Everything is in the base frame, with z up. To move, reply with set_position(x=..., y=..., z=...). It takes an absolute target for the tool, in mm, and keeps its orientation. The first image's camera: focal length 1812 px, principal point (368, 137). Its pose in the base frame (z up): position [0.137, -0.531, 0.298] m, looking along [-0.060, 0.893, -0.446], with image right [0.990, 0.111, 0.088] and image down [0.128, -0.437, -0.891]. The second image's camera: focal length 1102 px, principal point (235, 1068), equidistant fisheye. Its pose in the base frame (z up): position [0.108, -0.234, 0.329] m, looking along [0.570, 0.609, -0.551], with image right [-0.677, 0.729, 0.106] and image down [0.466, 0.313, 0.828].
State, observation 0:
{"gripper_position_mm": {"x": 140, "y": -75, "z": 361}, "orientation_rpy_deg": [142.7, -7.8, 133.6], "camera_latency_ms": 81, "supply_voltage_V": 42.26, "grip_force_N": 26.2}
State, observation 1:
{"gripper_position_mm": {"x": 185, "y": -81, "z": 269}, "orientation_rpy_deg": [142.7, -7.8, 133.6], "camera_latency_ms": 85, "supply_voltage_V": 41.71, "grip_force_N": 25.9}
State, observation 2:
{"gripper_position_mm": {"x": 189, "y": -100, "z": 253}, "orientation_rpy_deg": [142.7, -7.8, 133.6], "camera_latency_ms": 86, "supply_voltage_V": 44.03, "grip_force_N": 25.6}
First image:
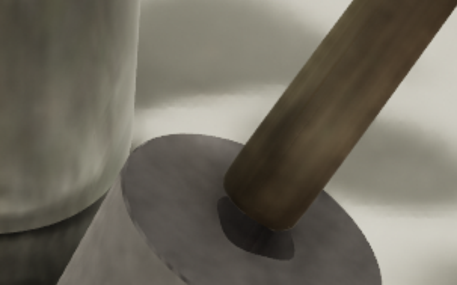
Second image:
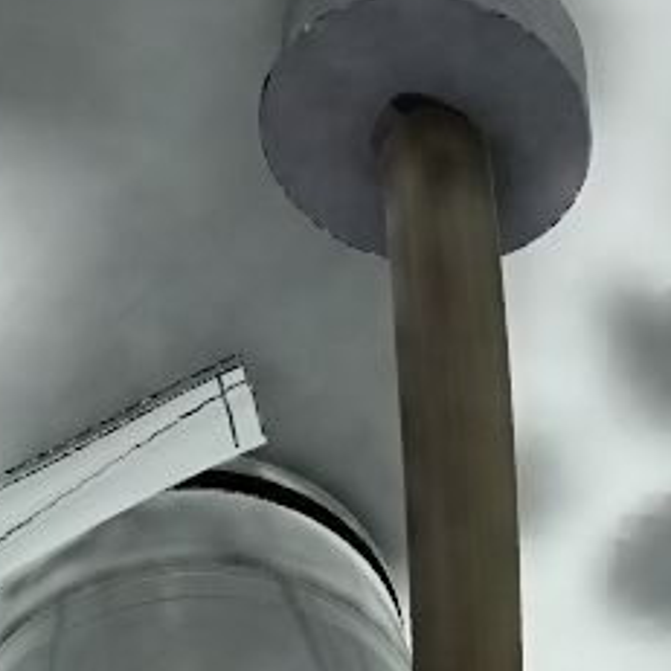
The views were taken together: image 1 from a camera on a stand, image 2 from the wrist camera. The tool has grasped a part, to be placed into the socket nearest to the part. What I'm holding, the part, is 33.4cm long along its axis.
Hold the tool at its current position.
set_position(x=189, y=-100, z=253)

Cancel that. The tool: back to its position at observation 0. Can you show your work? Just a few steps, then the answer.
Now at {"x": 189, "y": -100, "z": 253}
Move by {"x": -49, "y": 25, "z": 108}
x: 189 - 49 = 140
y: -100 + 25 = -75
z: 253 + 108 = 361
So: set_position(x=140, y=-75, z=361)

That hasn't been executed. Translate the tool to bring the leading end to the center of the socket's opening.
set_position(x=191, y=-100, z=249)

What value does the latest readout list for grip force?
25.6 N
